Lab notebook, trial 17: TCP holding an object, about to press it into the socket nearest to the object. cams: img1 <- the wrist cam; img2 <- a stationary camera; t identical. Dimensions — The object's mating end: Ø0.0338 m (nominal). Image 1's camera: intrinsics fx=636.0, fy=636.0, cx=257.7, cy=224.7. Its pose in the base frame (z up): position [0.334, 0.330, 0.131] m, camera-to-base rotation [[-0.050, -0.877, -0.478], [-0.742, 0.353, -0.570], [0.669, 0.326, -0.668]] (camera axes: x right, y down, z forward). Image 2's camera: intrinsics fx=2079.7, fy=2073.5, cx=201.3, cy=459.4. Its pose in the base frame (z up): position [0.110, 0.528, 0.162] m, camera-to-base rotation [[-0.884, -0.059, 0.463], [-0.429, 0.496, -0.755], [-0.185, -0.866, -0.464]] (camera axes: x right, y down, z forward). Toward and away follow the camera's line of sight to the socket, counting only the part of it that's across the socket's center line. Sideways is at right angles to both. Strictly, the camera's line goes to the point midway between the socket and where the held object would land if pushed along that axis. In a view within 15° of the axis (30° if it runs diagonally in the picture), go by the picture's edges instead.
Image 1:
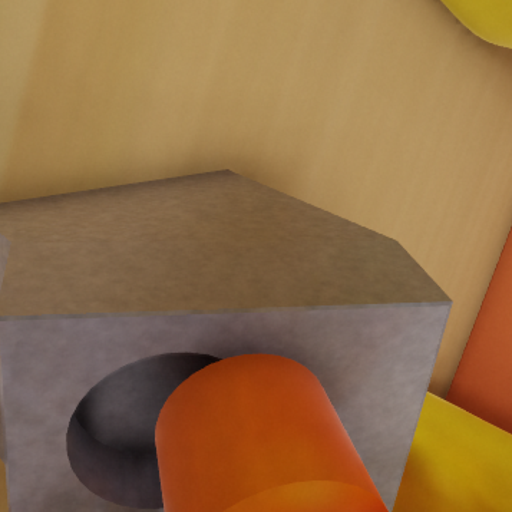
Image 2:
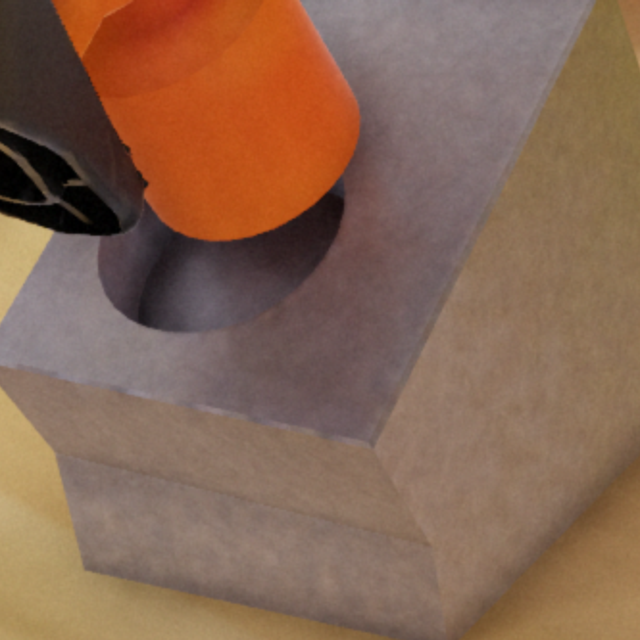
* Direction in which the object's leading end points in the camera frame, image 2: [0.38, 0.52, 0.76]
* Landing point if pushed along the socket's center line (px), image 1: (243,423)
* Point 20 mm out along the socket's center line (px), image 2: (162,134)
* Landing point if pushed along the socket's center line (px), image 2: (251,149)
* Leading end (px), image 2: (250,148)
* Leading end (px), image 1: (243,424)
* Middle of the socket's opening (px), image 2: (218,225)
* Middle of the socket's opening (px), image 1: (170,435)

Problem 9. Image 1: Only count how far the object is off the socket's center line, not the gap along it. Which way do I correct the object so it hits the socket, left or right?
left

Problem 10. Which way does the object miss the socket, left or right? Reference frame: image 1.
right
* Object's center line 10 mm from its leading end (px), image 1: (255,465)

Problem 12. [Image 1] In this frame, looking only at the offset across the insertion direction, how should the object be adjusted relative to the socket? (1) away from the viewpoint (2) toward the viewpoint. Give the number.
2

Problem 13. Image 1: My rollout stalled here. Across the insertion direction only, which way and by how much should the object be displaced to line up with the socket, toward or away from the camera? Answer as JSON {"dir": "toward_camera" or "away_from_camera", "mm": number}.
{"dir": "toward_camera", "mm": 2}

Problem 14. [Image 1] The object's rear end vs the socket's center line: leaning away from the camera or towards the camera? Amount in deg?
0.0°

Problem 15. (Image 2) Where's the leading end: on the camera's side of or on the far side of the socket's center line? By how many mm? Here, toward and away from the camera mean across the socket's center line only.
10 mm to the far side

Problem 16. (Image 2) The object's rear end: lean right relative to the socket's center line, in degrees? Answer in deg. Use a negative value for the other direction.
-0.1
